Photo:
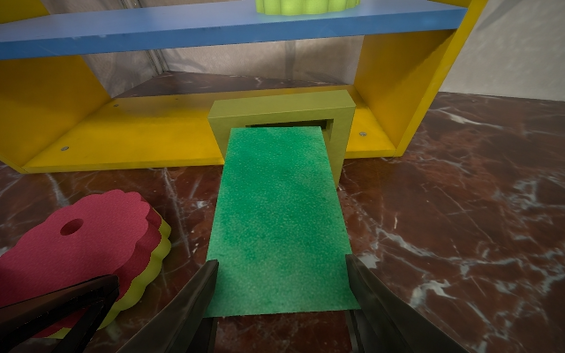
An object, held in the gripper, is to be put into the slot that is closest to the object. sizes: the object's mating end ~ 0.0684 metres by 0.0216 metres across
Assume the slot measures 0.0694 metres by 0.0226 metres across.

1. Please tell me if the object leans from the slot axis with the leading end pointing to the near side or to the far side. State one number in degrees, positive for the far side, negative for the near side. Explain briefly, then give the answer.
Leading end at x=276, y=137
50 mm back along its center line: x=278, y=188
If it were straight, that would be at x=277, y=184
The difference has a component of 5.0 px to the far side
At about 1.0 px/mm, that's 5.0 / 1.0 = 5.0 mm
Its back end leans asin(5.0 / 50) = 6° that way, so its leading end points to the near side
So: -6
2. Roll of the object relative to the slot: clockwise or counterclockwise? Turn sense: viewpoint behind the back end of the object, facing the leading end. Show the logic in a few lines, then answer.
Across its leading end, its midline runs from x=234, y=138 to x=318, y=136
Matched to the slot, that would run from x=234, y=140 to x=318, y=134
So it's rolled about 4° clockwise
So: Clockwise
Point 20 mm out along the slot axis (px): x=291, y=149
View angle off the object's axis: 41°
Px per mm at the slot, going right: 1.2
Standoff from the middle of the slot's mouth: 3.8 mm
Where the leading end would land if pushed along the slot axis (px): x=276, y=134
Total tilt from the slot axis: 6°
